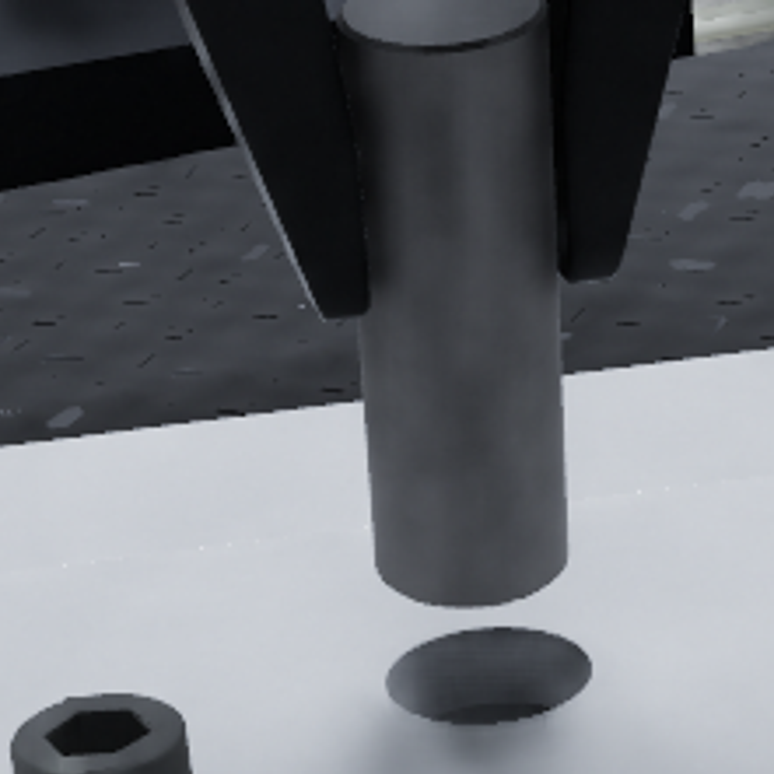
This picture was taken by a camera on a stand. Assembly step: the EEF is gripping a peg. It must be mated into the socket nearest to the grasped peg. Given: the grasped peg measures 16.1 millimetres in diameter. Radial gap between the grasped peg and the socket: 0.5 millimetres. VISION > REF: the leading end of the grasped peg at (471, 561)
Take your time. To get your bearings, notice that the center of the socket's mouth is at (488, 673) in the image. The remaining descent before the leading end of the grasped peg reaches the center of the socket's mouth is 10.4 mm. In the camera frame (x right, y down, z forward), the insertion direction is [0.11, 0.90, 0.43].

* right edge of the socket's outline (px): (591, 664)
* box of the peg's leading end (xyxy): [375, 512, 569, 612]
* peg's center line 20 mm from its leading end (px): (460, 347)
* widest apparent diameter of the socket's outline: 205 px
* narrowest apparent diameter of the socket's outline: 94 px
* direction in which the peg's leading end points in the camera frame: [0.08, 0.86, 0.51]
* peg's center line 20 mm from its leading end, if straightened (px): (451, 338)
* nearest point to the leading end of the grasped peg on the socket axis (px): (478, 562)
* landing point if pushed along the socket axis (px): (481, 672)
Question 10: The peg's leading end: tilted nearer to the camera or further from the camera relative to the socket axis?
further
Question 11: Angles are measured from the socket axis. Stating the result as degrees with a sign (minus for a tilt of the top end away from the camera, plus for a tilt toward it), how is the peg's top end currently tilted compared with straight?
+5°
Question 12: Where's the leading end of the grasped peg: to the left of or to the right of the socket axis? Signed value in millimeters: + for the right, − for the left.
-0.5
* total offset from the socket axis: 0.6 mm
